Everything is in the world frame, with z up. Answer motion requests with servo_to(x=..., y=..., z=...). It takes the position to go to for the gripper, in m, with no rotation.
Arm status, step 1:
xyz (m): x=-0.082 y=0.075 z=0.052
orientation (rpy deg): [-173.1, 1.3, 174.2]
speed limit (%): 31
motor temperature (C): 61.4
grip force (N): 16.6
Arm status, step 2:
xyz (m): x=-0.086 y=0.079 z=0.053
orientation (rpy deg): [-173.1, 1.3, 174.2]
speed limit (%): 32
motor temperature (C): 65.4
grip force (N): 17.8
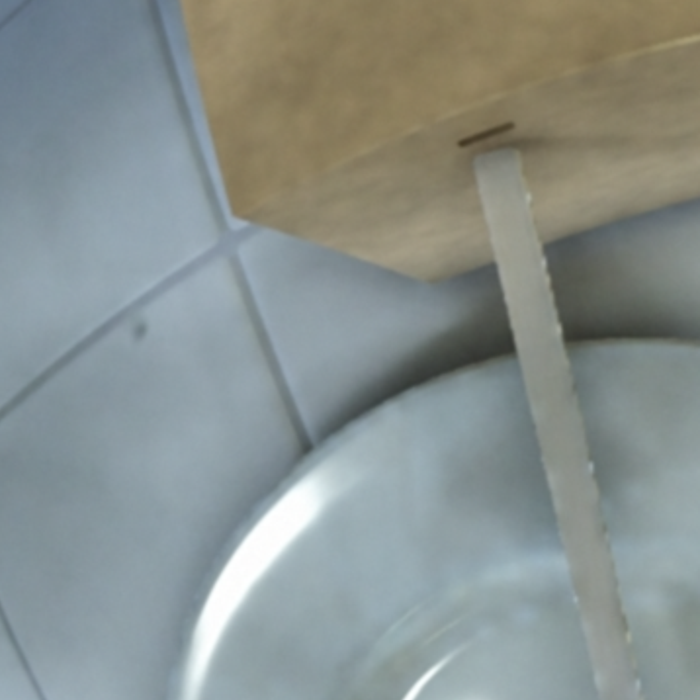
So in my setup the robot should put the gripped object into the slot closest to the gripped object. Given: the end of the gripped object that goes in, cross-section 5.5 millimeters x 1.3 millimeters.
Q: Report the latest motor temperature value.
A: 65.4 C

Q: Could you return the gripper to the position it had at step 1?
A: servo_to(x=-0.082, y=0.075, z=0.052)

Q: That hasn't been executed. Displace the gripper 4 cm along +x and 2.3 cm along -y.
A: servo_to(x=-0.046, y=0.056, z=0.053)
